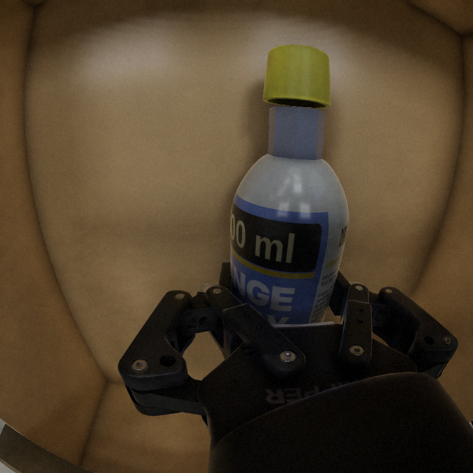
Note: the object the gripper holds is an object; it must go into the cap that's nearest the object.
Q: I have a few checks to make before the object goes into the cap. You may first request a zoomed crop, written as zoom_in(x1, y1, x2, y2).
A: zoom_in(160, 80, 410, 330)
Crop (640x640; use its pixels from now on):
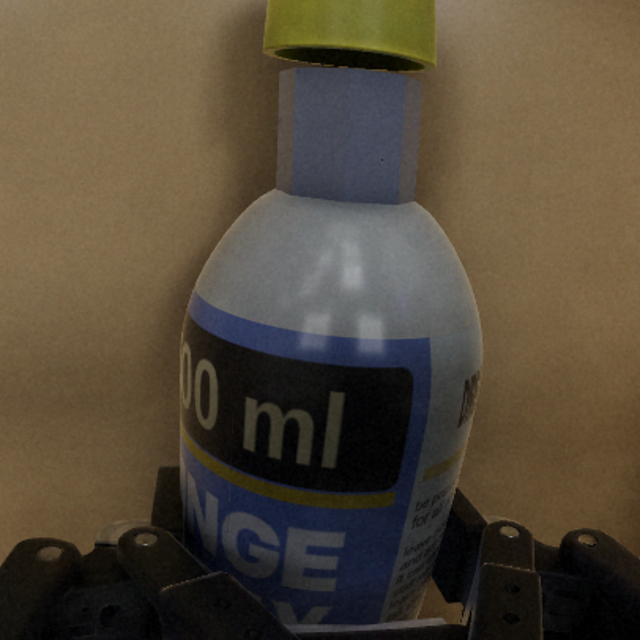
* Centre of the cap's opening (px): (349, 59)
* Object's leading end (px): (350, 75)
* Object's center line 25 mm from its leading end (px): (344, 197)
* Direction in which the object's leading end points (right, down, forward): [0.01, -0.90, -0.43]
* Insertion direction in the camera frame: [0.03, -0.90, -0.44]
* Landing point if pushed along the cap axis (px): (351, 60)
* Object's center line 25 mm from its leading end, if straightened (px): (341, 196)
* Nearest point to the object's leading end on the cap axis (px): (348, 74)
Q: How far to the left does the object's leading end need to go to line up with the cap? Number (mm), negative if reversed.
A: 0.5
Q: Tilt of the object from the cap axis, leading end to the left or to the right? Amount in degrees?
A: 1° left
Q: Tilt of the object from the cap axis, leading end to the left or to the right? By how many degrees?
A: 1° left
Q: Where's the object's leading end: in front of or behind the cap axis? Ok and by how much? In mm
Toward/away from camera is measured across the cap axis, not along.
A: Unclear from this view: somewhere between 3.0 mm in front and 9.0 mm behind. A closer look or another angle would help.
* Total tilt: 1°
